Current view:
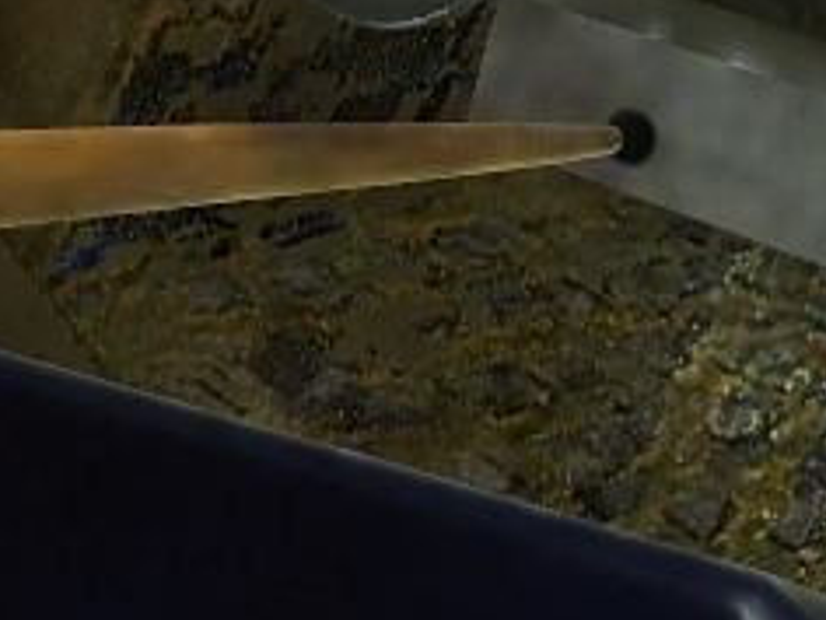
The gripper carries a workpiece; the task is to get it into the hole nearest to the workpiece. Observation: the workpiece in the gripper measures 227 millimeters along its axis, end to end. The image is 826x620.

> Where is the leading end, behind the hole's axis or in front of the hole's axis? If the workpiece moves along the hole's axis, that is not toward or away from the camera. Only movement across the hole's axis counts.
behind

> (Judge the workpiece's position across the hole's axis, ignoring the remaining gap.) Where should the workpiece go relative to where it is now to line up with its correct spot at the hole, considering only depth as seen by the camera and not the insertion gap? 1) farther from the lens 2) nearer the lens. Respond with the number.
2

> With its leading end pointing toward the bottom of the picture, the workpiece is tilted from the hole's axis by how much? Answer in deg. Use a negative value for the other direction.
1

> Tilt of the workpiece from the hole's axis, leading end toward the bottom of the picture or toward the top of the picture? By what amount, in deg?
1° down

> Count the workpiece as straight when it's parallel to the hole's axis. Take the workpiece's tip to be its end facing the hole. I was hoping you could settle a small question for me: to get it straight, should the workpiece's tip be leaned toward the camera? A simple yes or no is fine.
Yes

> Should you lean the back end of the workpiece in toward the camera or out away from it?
away

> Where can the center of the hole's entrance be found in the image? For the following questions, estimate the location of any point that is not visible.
[630, 138]

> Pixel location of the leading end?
[610, 139]

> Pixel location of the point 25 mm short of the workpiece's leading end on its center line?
[532, 145]

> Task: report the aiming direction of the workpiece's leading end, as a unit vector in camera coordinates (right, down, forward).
[0.53, -0.04, 0.84]

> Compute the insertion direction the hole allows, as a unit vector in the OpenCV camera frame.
[0.62, -0.07, 0.78]

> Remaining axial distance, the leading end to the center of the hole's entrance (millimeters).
1 mm

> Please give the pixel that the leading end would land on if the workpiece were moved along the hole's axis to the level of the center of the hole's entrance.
[615, 138]

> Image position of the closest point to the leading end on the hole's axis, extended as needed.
[626, 138]

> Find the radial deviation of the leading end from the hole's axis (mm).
2
